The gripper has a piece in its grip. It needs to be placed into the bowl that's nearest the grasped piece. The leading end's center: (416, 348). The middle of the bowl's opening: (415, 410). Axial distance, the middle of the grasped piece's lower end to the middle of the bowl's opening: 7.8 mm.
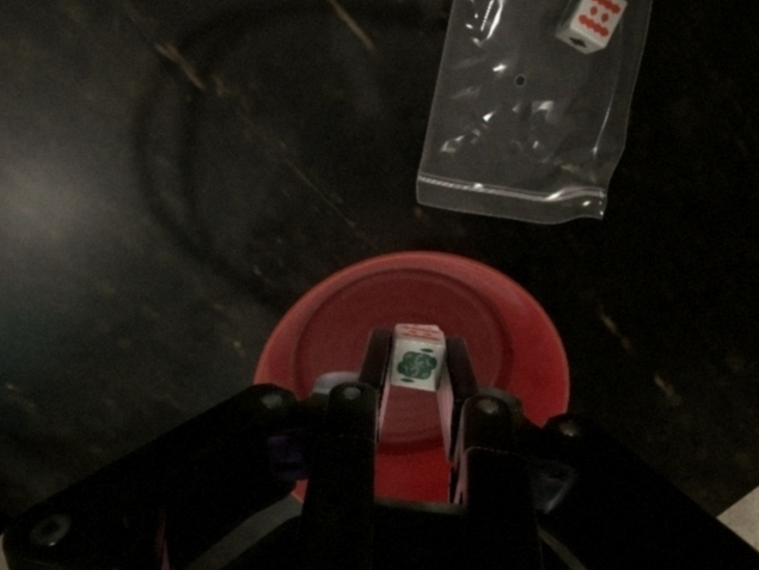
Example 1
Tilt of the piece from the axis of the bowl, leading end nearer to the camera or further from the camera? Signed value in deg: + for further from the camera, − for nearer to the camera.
+7
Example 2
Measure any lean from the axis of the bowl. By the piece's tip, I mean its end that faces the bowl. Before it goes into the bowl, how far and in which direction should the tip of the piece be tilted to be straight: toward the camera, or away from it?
7° toward the camera
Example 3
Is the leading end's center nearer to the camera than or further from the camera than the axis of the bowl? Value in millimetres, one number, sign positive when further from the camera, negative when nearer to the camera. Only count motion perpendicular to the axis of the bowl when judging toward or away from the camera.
-27.7
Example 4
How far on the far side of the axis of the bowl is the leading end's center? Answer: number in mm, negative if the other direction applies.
-27.7
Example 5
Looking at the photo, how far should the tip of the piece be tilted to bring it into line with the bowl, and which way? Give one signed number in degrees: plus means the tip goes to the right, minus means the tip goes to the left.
-6°
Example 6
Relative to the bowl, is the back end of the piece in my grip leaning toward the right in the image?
No
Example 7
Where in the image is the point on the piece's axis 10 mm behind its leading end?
(416, 358)
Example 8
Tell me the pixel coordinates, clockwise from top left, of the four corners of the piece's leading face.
(396, 322), (443, 328), (436, 374), (390, 368)
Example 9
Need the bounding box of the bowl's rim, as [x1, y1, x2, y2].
[256, 256, 565, 533]
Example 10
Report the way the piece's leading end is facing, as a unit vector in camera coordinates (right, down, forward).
[0.02, -0.28, 0.96]
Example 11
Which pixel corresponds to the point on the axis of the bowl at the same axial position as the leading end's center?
(418, 421)
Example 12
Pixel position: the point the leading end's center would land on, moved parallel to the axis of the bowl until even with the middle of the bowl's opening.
(413, 340)
